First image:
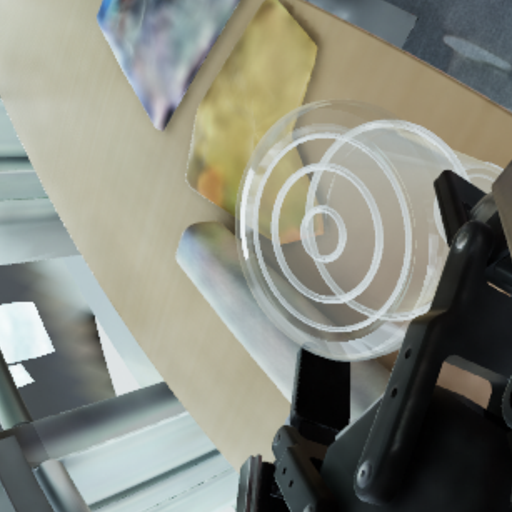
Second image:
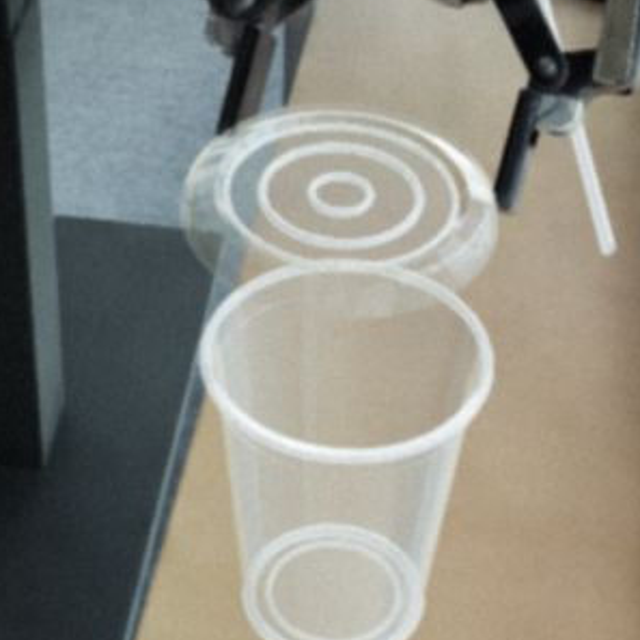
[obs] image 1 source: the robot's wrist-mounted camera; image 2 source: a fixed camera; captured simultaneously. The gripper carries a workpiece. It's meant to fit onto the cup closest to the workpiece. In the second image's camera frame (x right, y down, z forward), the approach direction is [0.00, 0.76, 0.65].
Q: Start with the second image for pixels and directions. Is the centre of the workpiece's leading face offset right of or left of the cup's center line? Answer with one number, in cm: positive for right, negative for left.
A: -0.46
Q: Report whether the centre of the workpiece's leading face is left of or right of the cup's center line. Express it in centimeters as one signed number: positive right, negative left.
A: -0.46
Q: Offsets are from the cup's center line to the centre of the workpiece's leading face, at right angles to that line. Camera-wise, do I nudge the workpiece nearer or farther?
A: nearer
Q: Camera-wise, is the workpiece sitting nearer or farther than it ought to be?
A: farther
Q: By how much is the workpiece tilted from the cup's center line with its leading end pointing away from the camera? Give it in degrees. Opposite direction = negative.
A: -1
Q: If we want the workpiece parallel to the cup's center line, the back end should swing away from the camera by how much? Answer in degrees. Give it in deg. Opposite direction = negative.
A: -1
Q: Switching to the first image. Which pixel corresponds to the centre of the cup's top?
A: (380, 221)
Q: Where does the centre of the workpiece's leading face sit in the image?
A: (336, 231)
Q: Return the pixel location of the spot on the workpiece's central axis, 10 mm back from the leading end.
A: (319, 234)
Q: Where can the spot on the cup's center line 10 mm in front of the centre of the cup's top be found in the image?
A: (368, 222)
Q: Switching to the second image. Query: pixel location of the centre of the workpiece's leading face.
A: (338, 215)
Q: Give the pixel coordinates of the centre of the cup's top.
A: (346, 351)
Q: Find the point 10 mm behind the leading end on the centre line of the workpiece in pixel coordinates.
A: (341, 189)
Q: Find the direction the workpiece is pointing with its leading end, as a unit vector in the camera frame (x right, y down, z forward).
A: [-0.03, 0.76, 0.64]
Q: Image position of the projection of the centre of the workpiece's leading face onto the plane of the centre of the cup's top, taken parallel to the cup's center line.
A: (333, 329)
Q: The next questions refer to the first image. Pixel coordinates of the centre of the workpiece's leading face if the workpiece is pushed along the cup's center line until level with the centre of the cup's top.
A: (402, 223)
